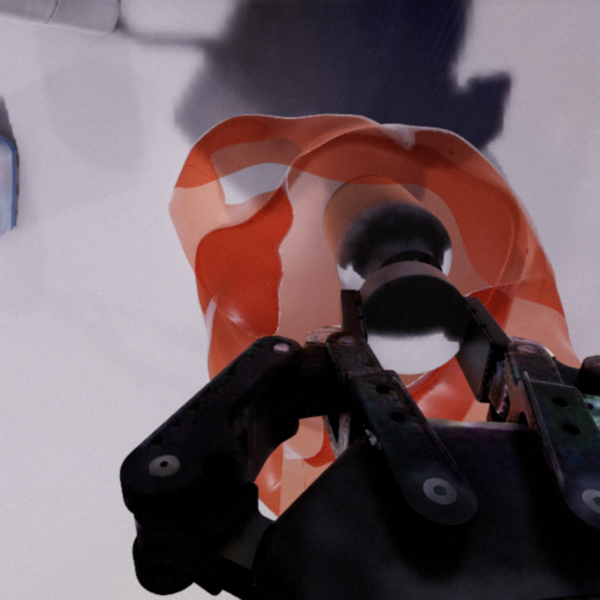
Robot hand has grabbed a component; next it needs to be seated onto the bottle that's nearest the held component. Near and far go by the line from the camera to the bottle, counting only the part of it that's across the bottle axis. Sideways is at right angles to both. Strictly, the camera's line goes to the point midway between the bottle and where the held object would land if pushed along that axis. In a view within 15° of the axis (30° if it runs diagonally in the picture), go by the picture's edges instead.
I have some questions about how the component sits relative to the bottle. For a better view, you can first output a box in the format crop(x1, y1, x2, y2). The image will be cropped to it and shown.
crop(290, 170, 520, 400)
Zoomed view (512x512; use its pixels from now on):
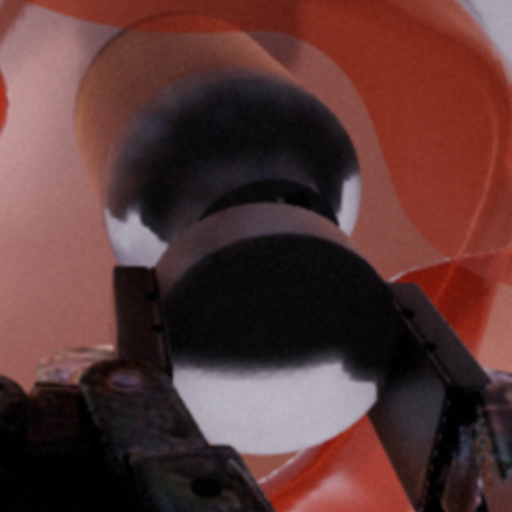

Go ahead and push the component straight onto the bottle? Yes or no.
No. Tilt the component's tail end 3° to the right and 7° away from the viewer, pivoting on its leading end. Move the component 6.5 mm to the right and 6.0 mm away from the viewer. Then slide it straight on.

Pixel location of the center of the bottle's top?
[263, 253]

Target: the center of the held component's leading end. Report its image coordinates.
[256, 312]

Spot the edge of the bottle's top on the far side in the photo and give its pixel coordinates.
[297, 310]

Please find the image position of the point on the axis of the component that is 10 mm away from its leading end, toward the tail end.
[267, 337]

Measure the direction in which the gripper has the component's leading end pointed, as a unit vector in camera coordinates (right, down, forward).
[0.04, -0.39, 0.92]

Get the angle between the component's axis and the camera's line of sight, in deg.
27

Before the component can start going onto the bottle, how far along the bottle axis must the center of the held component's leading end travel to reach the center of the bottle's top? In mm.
26.0 mm

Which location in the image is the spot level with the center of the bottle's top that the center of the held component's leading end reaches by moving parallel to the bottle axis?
[220, 247]
